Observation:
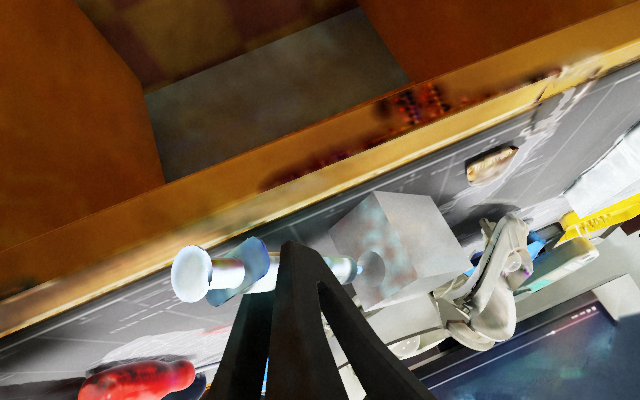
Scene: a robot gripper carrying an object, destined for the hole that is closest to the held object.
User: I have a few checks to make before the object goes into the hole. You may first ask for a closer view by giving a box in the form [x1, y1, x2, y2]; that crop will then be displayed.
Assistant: [290, 200, 410, 320]
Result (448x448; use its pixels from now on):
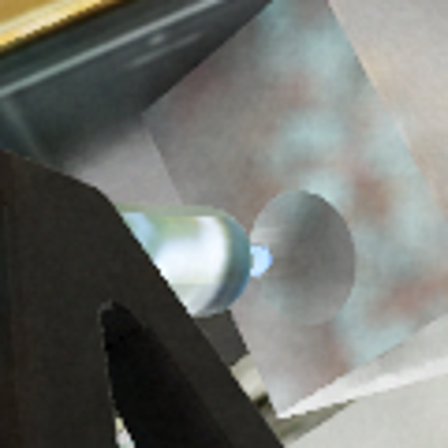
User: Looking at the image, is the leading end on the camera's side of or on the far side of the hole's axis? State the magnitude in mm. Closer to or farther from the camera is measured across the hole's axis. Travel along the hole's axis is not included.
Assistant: 1.7 mm to the far side
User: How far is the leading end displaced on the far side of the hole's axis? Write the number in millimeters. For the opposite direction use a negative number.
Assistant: +1.7
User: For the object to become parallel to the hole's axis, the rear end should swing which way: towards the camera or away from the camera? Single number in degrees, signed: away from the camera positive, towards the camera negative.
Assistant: +13
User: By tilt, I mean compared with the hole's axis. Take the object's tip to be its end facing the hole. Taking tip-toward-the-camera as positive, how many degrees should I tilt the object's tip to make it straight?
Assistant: 13 degrees
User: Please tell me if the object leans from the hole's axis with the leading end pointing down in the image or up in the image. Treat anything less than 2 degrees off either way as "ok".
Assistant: Down
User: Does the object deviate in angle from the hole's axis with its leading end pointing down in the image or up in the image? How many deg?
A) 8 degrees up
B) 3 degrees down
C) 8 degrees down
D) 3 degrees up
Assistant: B
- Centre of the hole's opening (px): (301, 257)
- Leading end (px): (258, 258)
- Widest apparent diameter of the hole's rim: 136 px
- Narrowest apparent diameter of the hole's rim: 105 px
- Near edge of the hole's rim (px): (355, 249)
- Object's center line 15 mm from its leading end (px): (193, 260)
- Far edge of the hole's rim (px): (250, 264)
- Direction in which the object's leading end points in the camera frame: [0.54, 0.14, 0.83]
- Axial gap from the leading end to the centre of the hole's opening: 5.7 mm
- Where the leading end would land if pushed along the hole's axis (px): (289, 254)
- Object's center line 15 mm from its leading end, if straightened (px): (167, 271)
